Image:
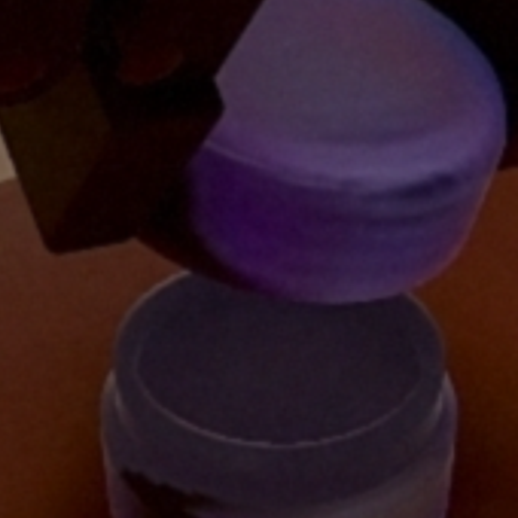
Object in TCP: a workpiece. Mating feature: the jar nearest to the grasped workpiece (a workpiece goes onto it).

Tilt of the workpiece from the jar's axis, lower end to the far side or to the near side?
far side
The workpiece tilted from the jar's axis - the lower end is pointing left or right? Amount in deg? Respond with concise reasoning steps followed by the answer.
Lower end at (275, 161)
10 mm back along its center line: (303, 61)
If it were straight, that would be at (275, 52)
The difference has a component of 28.4 px right
At about 12.42 px/mm, that's 28.4 / 12.42 = 2.3 mm
Its rear end leans asin(2.3 / 10) = 13° that way, so its lower end points left
Final answer: left, 13°
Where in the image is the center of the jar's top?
(279, 347)
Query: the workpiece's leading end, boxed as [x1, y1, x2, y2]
[69, 39, 471, 302]
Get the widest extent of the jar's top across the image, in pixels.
333 px
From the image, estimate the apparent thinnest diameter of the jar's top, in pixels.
203 px
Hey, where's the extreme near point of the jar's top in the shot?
(279, 458)
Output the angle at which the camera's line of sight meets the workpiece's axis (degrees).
55°
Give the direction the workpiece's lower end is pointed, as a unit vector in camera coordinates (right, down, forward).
[-0.25, 0.65, 0.72]
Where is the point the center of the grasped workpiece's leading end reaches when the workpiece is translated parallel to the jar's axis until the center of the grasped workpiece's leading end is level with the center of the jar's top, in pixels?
(275, 347)
